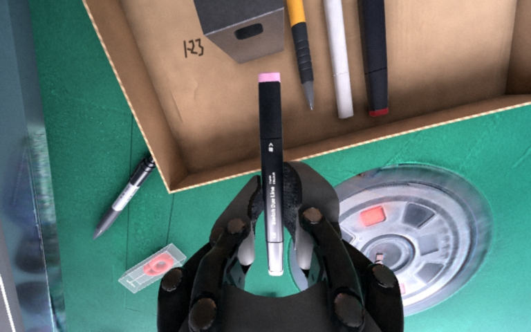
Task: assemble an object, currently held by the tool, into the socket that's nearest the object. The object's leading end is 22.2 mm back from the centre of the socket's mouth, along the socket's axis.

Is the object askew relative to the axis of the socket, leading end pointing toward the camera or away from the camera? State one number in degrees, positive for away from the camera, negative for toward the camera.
-1

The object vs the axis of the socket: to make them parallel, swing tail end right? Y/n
Yes

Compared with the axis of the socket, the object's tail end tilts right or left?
Left

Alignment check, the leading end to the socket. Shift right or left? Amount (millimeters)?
Left, 6 mm
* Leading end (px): (269, 73)
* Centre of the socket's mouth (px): (249, 32)
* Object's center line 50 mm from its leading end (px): (271, 155)
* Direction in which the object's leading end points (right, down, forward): [-0.05, -0.94, -0.34]
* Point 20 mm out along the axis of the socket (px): (258, 71)
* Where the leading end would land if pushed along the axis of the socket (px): (259, 28)
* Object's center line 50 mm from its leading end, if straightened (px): (286, 153)
